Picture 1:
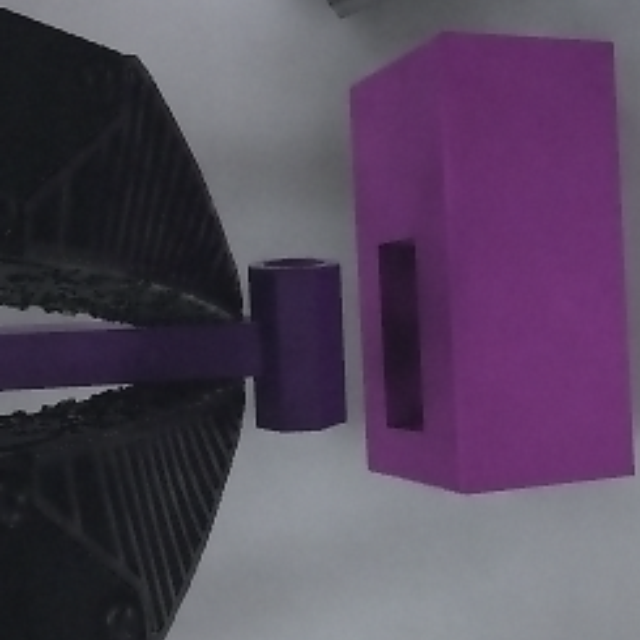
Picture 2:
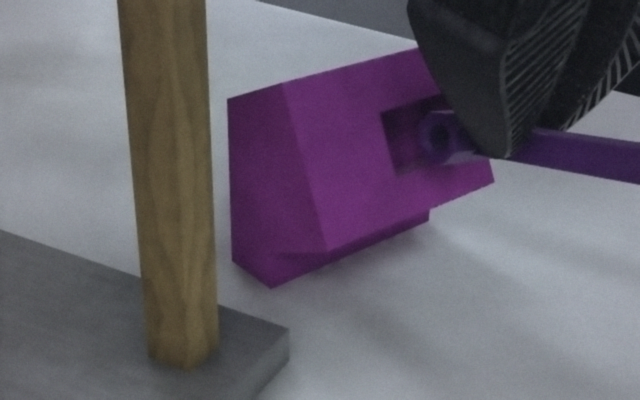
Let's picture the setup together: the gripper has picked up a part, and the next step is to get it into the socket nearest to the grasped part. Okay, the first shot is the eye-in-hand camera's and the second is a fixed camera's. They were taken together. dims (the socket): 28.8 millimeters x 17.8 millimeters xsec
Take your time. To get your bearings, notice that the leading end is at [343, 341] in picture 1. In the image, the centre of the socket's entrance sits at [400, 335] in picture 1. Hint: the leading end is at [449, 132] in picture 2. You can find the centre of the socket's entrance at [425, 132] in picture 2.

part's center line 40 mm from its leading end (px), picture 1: [54, 355]
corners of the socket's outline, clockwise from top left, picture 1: [377, 245], [414, 236], [424, 432], [386, 427]
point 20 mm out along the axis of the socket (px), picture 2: [479, 123]
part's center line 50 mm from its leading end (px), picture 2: [615, 159]
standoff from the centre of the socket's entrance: 8 mm
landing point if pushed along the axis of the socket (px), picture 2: [427, 135]
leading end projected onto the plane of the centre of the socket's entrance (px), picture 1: [397, 338]

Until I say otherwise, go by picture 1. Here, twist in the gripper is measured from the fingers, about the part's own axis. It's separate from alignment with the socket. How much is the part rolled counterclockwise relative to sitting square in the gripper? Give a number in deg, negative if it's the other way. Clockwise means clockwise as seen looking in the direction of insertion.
-11

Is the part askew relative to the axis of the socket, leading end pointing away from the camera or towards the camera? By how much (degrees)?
towards, 14 degrees

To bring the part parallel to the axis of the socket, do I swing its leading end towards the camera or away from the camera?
away

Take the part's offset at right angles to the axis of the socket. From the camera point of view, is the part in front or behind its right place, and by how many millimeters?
Behind, 1 mm

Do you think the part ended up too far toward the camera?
No

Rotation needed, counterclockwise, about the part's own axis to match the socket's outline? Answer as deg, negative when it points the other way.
10

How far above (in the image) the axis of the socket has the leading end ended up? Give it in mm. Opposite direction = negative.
0

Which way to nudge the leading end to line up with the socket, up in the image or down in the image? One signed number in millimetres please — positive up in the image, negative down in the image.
0
